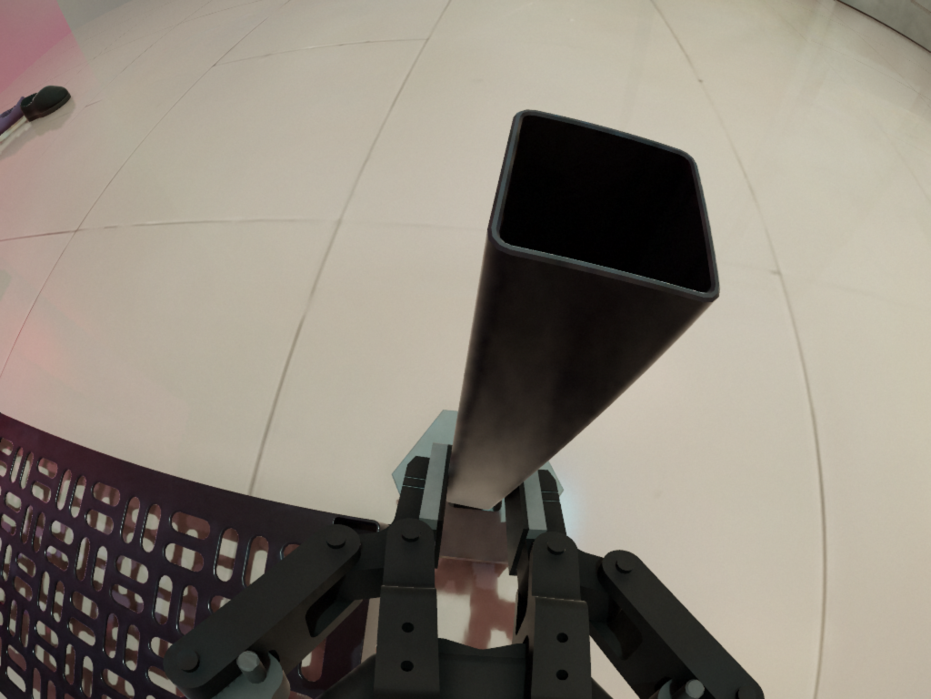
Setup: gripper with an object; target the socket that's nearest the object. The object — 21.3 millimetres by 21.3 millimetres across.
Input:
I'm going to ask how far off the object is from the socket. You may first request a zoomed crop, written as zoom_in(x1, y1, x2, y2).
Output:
zoom_in(410, 400, 550, 540)
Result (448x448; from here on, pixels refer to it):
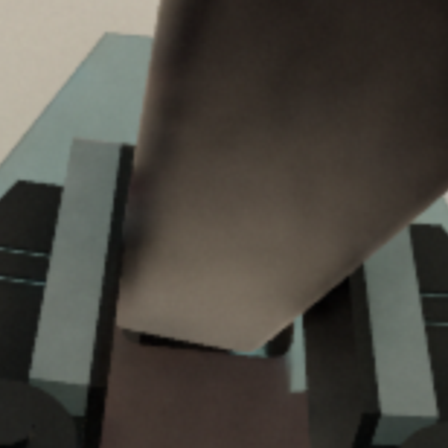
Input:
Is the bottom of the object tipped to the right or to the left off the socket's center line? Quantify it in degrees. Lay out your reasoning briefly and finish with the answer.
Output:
Bottom at (198,265)
50 mm back along its center line: (237,191)
If it were straight, that would be at (183,171)
The difference has a component of 53.6 px to the right
At about 9.67 px/mm, that's 53.6 / 9.67 = 5.5 mm
Its tail end leans asin(5.5 / 50) = 6° that way, so its bottom points to the left
So: left, 6 degrees
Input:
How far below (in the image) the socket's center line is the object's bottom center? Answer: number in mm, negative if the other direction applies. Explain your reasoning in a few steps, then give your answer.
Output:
Bottom at (198,265), socket at (213,268)
Gap along the axis ≈ 22.0 mm
Pushed straight in, it lands at (203,293)
Its miss has a component of 25.6 px toward the bottom of the picture
Scale that way ≈ 6.4 px/mm
Offset = 25.6 / 6.4 = 4.0 mm
So: 4.0
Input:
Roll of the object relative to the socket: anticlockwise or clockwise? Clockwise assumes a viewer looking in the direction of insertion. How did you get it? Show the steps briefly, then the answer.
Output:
Across its bottom, its midline runs from (122,249) to (274,280)
Matched to the socket, that would run from (121,256) to (275,274)
So it's rolled about 5° clockwise
So: clockwise
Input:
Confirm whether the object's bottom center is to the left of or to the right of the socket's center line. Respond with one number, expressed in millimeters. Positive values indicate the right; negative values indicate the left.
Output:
-1.6
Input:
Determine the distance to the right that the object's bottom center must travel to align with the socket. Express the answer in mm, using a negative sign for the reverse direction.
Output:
1.6
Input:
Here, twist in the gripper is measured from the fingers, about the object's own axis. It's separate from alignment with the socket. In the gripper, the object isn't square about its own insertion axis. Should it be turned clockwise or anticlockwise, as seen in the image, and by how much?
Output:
anticlockwise, 6°
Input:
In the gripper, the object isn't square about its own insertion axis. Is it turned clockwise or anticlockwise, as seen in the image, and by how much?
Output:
clockwise, 6°
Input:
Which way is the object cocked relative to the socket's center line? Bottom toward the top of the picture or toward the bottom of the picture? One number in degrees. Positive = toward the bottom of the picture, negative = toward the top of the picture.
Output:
-2
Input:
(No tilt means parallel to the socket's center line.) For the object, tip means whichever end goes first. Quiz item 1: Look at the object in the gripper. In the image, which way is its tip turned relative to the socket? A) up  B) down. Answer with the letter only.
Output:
A
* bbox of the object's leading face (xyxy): [105, 176, 288, 355]
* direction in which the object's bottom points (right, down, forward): [-0.07, 0.43, 0.90]
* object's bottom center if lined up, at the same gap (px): (210,237)
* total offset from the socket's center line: 4.3 mm
